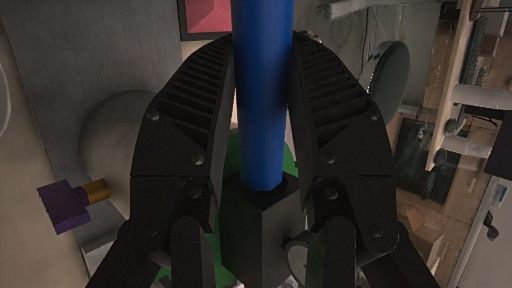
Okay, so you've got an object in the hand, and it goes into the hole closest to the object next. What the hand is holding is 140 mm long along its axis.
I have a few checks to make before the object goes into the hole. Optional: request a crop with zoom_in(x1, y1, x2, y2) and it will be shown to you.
zoom_in(150, 30, 360, 240)
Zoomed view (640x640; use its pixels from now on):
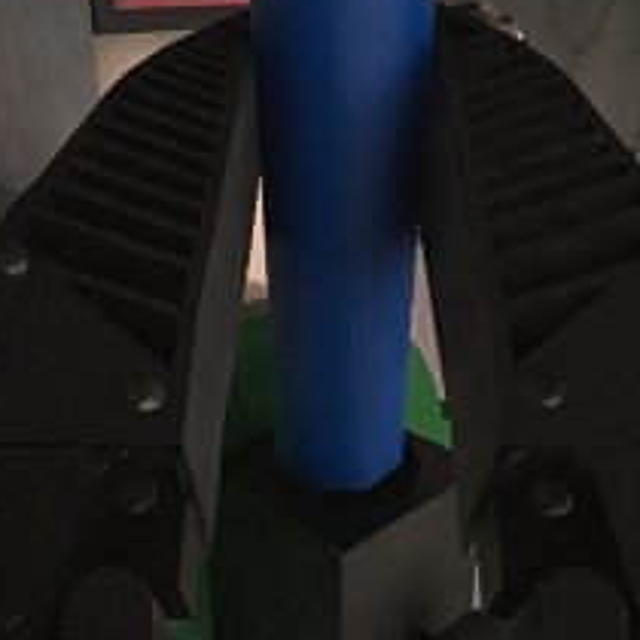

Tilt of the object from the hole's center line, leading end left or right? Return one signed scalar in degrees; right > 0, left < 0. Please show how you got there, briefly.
Leading end at (339, 448)
50 mm back along its center line: (340, 208)
If it were straight, that would be at (342, 176)
The difference has a component of 1.2 px left
At about 6.58 px/mm, that's 1.2 / 6.58 = 0.2 mm
Its rear end leans asin(0.2 / 50) = 0° that way
Final answer: 0

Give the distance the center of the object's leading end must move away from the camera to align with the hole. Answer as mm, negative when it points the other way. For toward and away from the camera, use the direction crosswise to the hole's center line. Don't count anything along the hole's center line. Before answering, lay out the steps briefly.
Leading end at (339, 448), hole at (341, 464)
Gap along the axis ≈ 5.0 mm
Pushed straight in, it lands at (339, 471)
Its miss has a component of 7.5 px toward the camera
Scale that way ≈ 2.91 px/mm
Offset = 7.5 / 2.91 = 2.6 mm
Final answer: 2.6

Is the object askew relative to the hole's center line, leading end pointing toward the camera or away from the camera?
away

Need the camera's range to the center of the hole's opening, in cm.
16.3 cm

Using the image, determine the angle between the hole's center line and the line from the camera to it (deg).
58 deg

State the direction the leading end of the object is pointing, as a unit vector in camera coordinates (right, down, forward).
[0.01, 0.77, 0.63]

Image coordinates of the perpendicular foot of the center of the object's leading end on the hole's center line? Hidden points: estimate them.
(342, 441)
